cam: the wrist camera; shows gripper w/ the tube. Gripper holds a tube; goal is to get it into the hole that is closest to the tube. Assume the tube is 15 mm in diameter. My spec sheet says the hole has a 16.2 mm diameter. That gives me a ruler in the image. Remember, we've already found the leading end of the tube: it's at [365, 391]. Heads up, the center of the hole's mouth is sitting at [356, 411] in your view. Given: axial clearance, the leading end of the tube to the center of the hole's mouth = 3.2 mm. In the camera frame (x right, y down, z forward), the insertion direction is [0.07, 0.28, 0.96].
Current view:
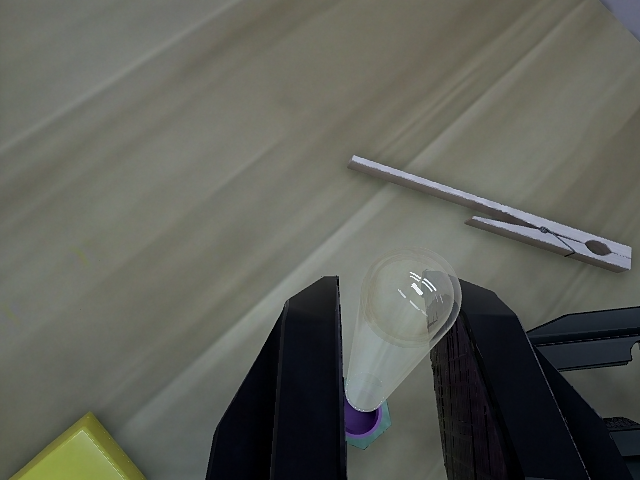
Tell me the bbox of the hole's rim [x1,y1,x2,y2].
[335, 389, 378, 434]
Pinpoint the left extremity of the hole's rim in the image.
[335, 411]
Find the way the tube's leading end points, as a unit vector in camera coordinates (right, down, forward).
[0.03, 0.34, 0.94]
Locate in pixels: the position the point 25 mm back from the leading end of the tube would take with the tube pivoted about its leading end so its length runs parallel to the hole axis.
[366, 388]
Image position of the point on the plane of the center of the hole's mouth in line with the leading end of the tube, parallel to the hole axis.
[365, 391]
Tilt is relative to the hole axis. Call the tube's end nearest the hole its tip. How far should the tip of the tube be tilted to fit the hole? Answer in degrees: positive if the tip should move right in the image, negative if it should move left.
+2°
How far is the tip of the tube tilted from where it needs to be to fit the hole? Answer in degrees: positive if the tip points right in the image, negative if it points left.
-2°
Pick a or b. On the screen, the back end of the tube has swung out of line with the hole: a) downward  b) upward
b
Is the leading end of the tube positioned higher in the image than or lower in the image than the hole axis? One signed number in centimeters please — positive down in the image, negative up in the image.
-0.74
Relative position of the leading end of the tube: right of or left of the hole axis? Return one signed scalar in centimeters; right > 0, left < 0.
+0.33
